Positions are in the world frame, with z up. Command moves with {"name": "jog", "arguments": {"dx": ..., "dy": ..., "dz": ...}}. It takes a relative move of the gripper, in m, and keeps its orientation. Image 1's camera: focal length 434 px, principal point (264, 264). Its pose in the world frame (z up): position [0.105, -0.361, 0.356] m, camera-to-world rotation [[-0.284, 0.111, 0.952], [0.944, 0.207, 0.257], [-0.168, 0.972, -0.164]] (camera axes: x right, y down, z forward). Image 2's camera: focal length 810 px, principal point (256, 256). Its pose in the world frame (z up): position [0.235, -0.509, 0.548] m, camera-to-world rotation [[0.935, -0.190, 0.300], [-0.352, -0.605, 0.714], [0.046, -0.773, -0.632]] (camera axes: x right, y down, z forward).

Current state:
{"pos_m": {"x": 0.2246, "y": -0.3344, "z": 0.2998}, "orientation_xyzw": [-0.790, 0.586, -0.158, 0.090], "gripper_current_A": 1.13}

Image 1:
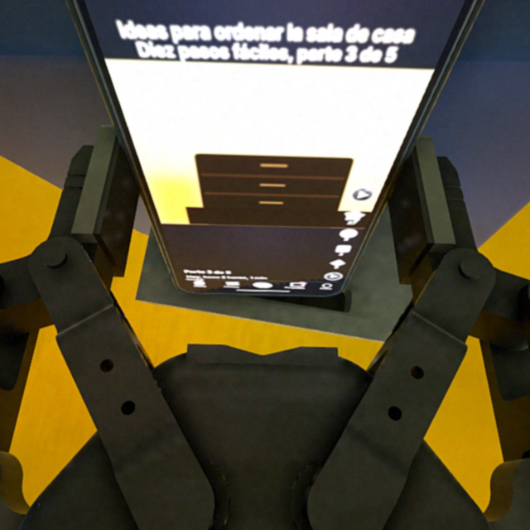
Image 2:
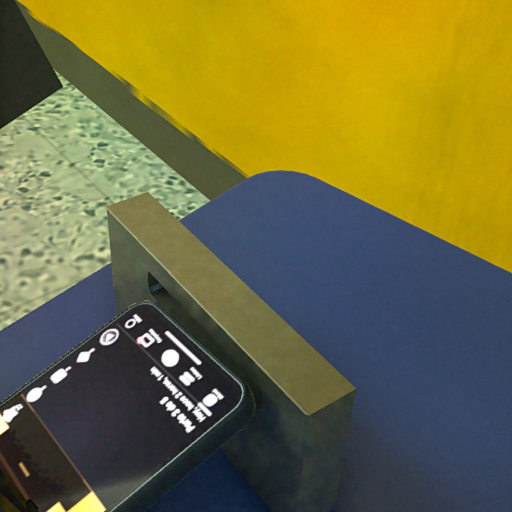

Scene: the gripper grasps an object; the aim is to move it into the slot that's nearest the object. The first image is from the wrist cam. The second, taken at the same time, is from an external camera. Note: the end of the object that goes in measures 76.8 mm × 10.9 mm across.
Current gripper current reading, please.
1.13 A
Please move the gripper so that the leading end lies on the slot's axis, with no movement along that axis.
{"name": "jog", "arguments": {"dx": -0.0014, "dy": 0.0050, "dz": -0.0008}}
